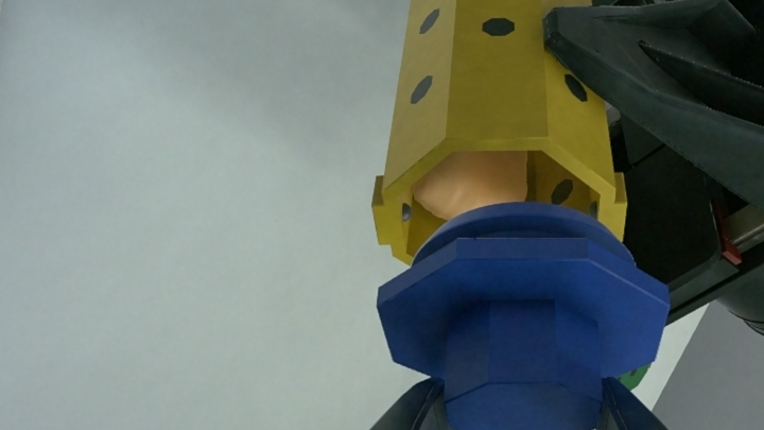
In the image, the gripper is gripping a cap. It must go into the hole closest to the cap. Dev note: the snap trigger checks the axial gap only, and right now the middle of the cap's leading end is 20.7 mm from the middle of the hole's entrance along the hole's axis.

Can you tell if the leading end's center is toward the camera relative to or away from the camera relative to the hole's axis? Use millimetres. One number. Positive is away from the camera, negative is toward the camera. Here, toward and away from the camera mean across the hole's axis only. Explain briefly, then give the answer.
Leading end at [523, 260], hole at [499, 224]
Gap along the axis ≈ 20.7 mm
Pushed straight in, it lands at [521, 179]
Its miss has a component of 44.9 px toward the camera
Scale that way ≈ 3.58 px/mm
Offset = 44.9 / 3.58 = 12.5 mm
So: -12.5

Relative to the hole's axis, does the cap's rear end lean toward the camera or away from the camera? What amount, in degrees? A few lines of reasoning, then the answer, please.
If it were straight, the cap would be seen about 49° from end-on
It's seen about 57° from end-on
Its rear end leans 57 - 49 = 8° away from the camera, so its leading end points toward the camera
So: Away, 8°

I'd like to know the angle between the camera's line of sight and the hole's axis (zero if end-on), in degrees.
46°

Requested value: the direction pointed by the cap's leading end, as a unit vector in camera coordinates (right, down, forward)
[0.00, -0.80, 0.60]

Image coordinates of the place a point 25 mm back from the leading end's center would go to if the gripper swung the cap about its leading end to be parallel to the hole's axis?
[525, 381]

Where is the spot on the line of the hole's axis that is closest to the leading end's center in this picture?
[498, 304]
